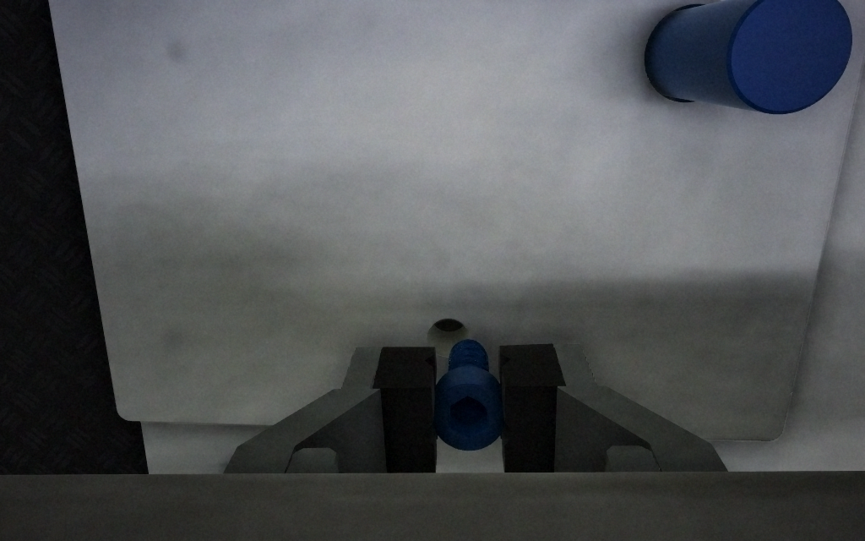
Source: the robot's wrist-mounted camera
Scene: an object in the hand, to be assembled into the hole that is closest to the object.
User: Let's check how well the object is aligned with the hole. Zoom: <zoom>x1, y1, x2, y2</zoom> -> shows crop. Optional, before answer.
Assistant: <zoom>410, 270, 600, 460</zoom>
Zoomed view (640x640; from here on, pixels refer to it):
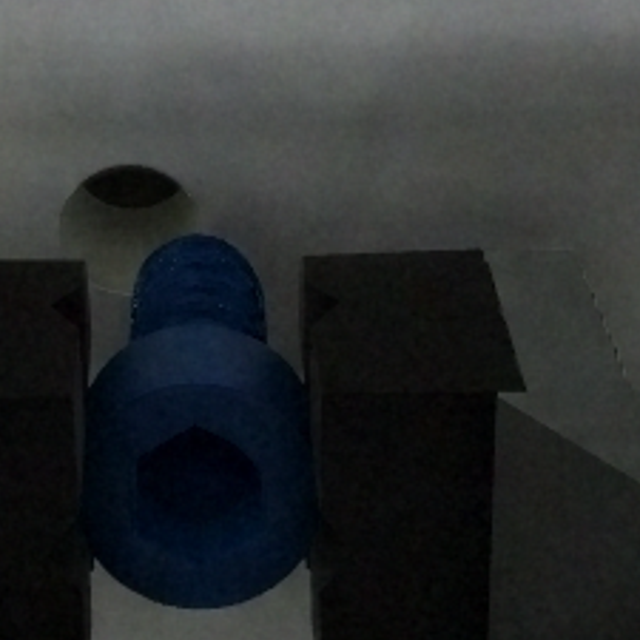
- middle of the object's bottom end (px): [198, 296]
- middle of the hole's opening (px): [129, 231]
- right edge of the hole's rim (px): [199, 231]
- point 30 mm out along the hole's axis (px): [121, 478]
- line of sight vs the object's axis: 21 degrees
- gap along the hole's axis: 4 mm
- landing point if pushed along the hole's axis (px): [197, 270]
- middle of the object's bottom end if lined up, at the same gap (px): [129, 255]
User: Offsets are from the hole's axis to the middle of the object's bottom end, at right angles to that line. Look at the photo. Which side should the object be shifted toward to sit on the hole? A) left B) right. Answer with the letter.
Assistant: A
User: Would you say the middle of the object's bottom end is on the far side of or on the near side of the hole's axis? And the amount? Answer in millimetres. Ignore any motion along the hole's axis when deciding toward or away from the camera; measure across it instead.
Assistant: far side, 3 mm
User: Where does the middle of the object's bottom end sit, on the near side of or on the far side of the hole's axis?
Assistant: far side
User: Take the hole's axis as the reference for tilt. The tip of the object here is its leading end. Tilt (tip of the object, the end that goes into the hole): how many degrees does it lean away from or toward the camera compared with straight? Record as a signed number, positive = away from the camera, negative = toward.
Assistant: 5°
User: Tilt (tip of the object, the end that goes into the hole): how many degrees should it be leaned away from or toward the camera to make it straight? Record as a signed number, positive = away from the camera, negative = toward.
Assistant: -5°
